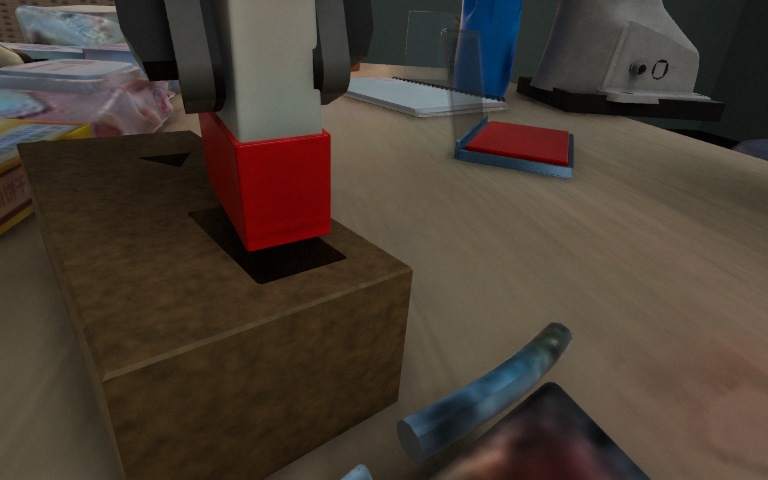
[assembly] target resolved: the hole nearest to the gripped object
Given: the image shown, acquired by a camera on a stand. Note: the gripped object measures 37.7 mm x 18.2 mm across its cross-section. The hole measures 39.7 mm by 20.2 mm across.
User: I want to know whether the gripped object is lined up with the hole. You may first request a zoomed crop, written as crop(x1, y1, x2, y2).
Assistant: crop(50, 0, 520, 470)
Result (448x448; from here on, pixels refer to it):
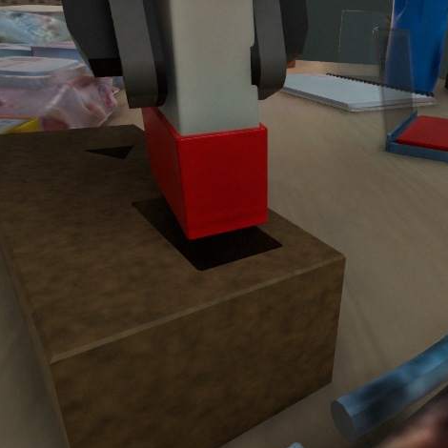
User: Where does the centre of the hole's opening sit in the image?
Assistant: (201, 222)
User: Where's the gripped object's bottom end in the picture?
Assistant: (204, 194)
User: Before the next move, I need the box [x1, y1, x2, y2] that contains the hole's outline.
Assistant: [129, 189, 284, 271]
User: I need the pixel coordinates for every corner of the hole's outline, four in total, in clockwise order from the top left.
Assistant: (129, 202), (203, 189), (284, 246), (199, 271)
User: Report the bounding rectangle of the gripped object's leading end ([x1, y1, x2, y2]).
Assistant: [150, 161, 269, 241]
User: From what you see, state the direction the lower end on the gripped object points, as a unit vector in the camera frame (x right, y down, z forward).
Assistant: [-0.06, 0.85, 0.52]
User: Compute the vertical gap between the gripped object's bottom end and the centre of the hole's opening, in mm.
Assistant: 4.6 mm
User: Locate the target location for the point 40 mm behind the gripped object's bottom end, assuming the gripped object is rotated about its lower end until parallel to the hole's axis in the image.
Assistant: (196, 14)
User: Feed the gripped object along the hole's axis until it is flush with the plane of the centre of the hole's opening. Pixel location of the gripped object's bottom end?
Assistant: (205, 211)
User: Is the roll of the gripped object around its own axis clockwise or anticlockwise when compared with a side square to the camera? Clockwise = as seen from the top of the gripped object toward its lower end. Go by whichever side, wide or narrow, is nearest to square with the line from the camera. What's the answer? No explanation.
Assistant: anticlockwise
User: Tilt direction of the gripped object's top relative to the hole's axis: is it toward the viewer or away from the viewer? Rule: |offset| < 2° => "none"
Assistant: toward
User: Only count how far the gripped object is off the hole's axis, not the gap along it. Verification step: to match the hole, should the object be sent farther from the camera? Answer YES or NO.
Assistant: NO
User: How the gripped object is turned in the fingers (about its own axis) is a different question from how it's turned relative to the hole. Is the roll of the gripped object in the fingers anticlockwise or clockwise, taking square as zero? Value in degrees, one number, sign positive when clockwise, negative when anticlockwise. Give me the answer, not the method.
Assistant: -6
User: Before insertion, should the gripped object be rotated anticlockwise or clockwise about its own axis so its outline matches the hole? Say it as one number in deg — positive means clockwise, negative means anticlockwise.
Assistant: -10
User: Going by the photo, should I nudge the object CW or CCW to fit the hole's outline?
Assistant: Nudge it 10° CCW.
